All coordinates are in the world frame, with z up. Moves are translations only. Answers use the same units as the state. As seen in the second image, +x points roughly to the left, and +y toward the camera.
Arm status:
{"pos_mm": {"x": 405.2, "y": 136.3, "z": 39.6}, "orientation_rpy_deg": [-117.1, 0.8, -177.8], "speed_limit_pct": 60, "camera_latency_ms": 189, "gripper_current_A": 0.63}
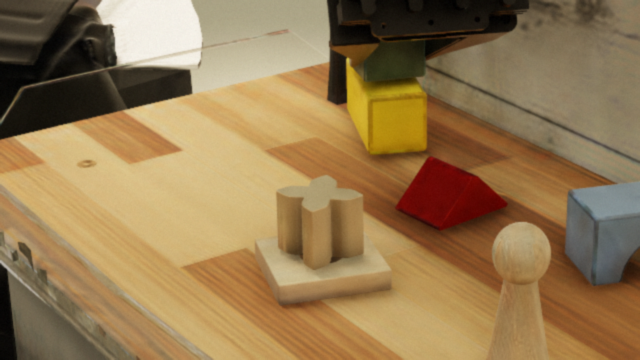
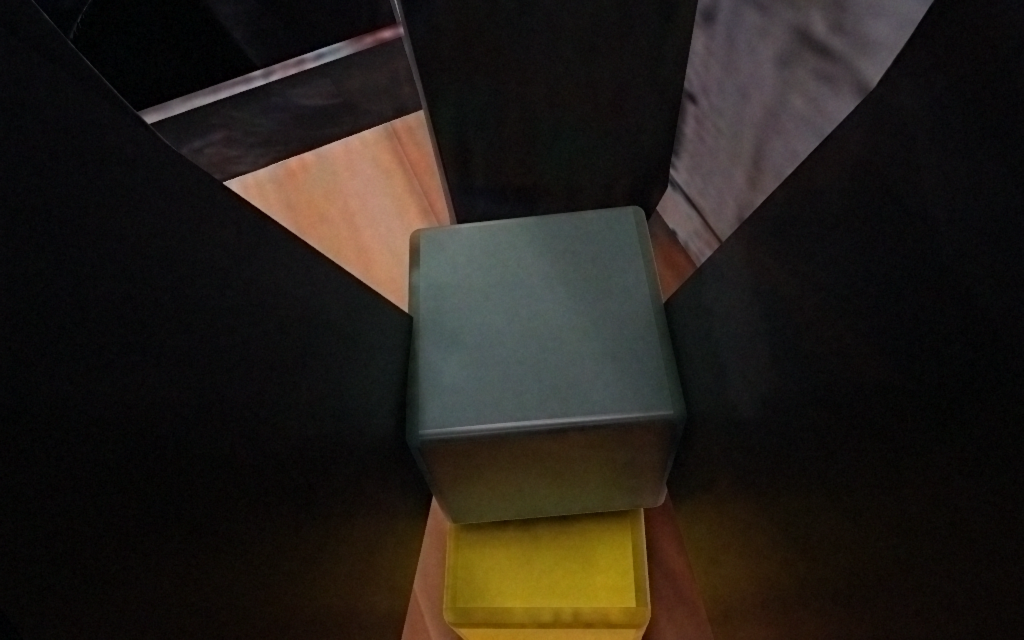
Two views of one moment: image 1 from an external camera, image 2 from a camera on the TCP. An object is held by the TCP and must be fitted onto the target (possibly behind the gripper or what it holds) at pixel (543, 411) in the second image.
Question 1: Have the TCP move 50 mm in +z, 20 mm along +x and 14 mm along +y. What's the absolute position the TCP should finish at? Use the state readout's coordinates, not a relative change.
{"x": 425.2, "y": 150.3, "z": 89.6}
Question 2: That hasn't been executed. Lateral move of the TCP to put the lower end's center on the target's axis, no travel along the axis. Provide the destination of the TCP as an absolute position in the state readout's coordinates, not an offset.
{"x": 405.6, "y": 134.1, "z": 39.6}
